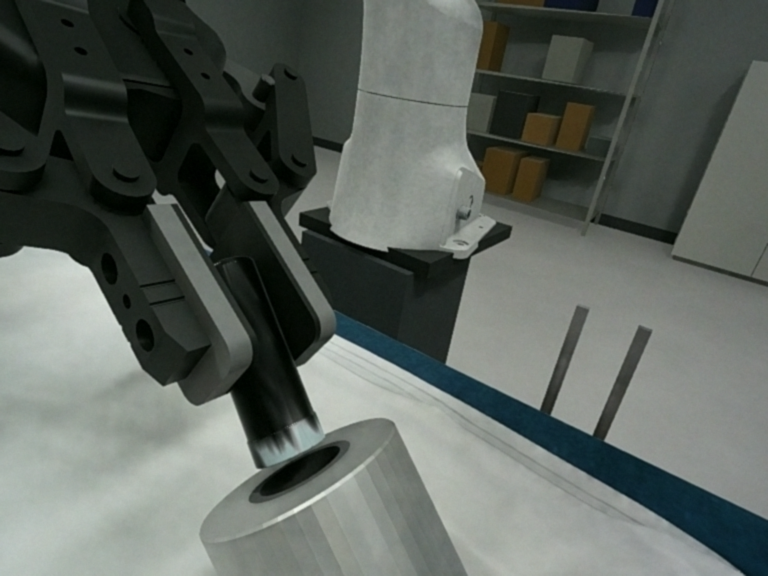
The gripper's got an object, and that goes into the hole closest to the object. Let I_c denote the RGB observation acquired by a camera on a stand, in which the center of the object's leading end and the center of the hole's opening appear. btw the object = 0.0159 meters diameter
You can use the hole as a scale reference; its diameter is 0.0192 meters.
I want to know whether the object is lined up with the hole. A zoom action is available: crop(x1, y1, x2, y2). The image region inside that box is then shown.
crop(80, 186, 470, 576)
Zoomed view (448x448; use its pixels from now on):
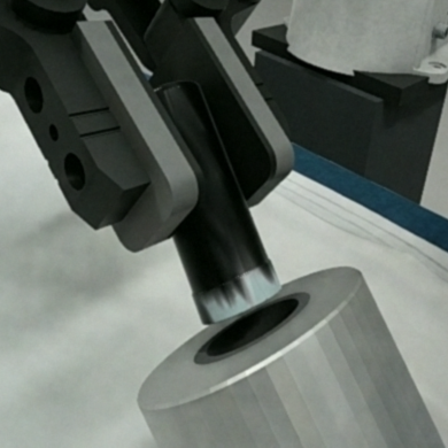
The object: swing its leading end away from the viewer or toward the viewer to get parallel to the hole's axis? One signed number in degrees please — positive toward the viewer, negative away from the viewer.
-3
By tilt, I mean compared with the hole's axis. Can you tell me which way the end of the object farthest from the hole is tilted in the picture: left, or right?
Right
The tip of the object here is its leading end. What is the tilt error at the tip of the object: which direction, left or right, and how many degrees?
Left, 5°
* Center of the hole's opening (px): (253, 325)
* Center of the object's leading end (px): (242, 306)
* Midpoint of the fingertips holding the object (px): (200, 175)
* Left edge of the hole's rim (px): (205, 353)
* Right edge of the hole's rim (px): (298, 299)
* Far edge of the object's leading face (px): (240, 301)
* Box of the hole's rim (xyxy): [205, 298, 298, 356]
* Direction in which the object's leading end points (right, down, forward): [0.38, 0.92, -0.09]
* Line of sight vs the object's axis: 82°
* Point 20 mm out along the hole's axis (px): (207, 230)
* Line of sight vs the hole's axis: 77°
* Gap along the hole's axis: 4.1 mm
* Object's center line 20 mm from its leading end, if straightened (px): (197, 211)
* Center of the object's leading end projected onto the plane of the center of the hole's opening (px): (252, 325)
